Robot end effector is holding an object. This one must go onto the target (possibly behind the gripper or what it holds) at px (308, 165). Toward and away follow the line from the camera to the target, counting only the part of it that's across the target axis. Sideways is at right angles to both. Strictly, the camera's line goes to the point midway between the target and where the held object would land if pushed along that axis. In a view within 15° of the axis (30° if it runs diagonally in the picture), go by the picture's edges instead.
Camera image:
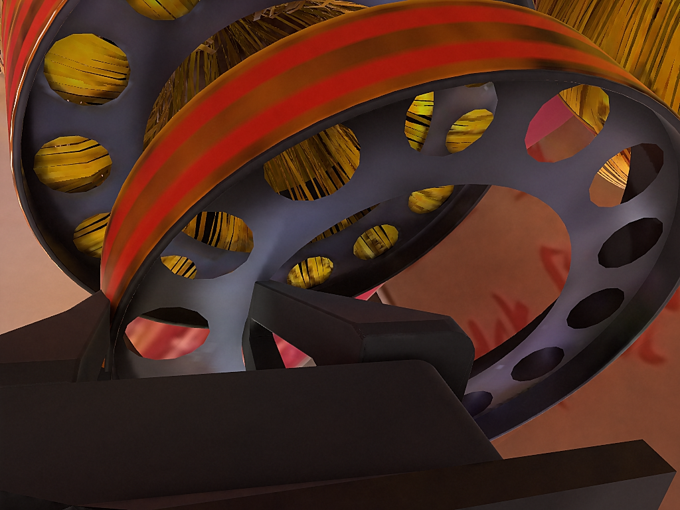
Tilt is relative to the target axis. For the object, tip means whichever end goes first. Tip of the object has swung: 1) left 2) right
2

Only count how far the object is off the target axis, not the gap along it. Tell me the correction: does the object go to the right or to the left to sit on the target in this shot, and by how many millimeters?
To the left, 6 millimeters

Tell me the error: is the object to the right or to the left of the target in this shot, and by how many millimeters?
To the right, 6 millimeters

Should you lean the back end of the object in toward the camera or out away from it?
away

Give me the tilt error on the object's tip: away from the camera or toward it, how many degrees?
Away from the camera, 6°

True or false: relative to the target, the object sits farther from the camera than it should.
True

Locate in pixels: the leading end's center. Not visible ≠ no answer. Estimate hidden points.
[387, 264]

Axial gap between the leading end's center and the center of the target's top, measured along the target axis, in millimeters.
33 mm

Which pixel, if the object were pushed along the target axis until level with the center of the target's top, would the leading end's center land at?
[346, 195]
